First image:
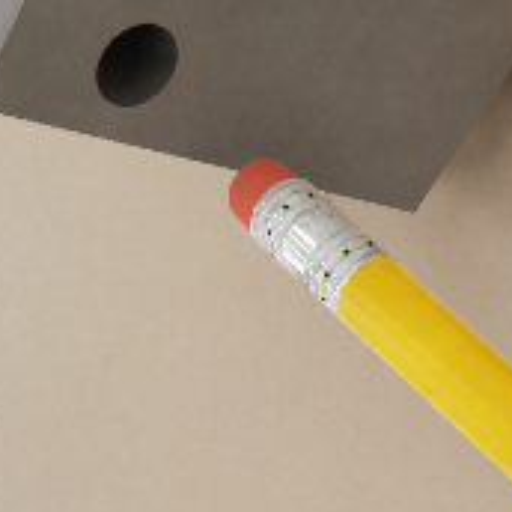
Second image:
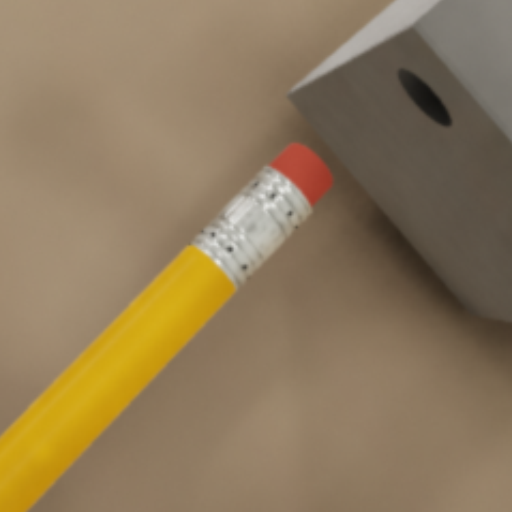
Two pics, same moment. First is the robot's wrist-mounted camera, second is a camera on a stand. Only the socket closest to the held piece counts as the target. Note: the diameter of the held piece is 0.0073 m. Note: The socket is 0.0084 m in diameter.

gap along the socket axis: 13 mm
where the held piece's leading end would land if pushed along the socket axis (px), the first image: (163, 98)
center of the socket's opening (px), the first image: (137, 66)
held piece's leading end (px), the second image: (314, 161)
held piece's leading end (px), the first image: (254, 186)
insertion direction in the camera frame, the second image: [0.75, -0.62, 0.22]
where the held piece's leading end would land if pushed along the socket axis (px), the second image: (399, 86)
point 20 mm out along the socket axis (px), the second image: (290, 215)
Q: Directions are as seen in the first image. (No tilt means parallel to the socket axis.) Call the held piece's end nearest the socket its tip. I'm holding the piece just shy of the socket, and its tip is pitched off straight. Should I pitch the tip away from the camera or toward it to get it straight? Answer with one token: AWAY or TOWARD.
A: TOWARD
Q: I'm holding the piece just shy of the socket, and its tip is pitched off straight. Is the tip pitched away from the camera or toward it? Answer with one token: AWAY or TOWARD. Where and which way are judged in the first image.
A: AWAY
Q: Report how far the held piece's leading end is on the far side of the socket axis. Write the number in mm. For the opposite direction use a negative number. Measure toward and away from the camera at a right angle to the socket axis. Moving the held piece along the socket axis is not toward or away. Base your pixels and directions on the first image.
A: 5
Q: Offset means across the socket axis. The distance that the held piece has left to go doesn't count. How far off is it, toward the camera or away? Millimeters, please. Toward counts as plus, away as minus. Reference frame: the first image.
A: -5 mm
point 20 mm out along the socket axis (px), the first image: (282, 206)
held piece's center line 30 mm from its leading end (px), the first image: (468, 382)
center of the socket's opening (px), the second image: (424, 97)
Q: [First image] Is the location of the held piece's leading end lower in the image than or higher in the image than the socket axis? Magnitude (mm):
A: lower, 1 mm
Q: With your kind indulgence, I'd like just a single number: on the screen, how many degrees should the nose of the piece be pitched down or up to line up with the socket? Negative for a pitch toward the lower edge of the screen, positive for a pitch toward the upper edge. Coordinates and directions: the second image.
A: -4°
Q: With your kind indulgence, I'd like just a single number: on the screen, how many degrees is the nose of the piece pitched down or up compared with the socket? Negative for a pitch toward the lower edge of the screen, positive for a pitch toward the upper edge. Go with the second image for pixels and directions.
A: +4°
